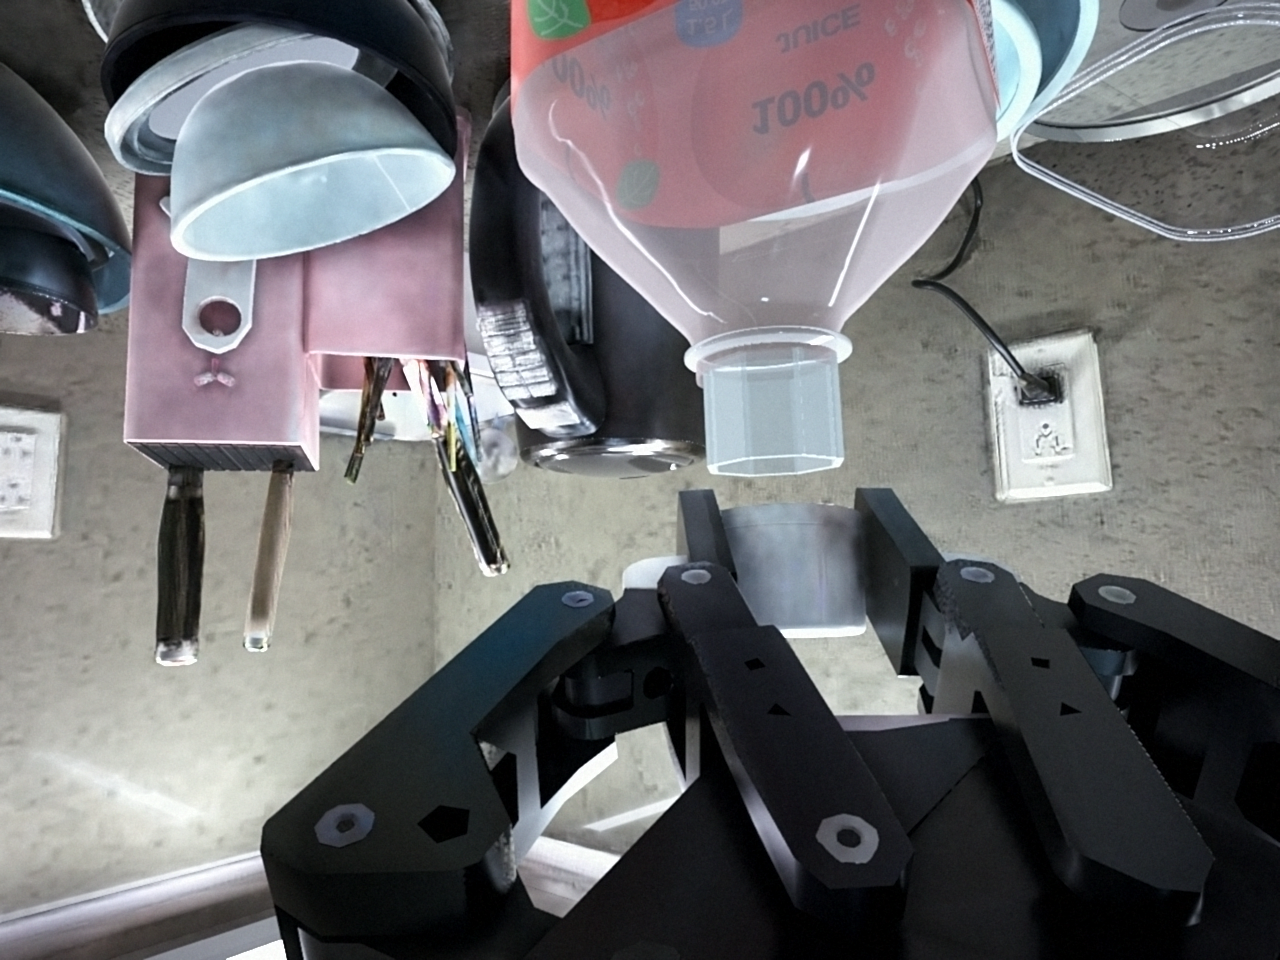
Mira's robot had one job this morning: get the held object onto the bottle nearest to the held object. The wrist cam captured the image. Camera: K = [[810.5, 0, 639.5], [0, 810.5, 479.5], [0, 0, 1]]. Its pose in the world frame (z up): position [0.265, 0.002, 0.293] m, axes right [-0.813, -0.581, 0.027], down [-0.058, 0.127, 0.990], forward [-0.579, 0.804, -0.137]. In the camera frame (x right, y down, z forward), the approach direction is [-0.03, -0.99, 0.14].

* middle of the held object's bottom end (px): (780, 517)
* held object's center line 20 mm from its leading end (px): (785, 615)
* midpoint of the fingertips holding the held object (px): (780, 532)
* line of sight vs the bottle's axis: 82°
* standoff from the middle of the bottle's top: 8.8 mm
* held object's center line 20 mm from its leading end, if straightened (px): (785, 615)
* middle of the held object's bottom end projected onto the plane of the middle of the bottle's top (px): (778, 475)
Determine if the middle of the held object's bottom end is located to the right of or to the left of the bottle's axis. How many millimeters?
right, 0.7 mm
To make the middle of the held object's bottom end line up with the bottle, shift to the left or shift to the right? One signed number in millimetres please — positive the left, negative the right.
0.7
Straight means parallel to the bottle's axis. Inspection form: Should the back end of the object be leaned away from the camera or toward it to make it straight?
The back end should be leaned 6° away from the camera.
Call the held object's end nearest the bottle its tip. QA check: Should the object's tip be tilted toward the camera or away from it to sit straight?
The tip should be tilted 6° toward the camera.
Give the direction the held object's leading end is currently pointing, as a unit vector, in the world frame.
[-0.07, 0.07, -0.99]
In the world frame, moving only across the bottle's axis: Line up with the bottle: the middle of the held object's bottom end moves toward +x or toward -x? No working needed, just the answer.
+x
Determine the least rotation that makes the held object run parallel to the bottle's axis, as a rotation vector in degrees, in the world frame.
[-4, -4, 0]
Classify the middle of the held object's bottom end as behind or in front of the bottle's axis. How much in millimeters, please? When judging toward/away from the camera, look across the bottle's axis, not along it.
behind, 12.7 mm
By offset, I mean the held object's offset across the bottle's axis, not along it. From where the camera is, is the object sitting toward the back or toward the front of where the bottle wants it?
back
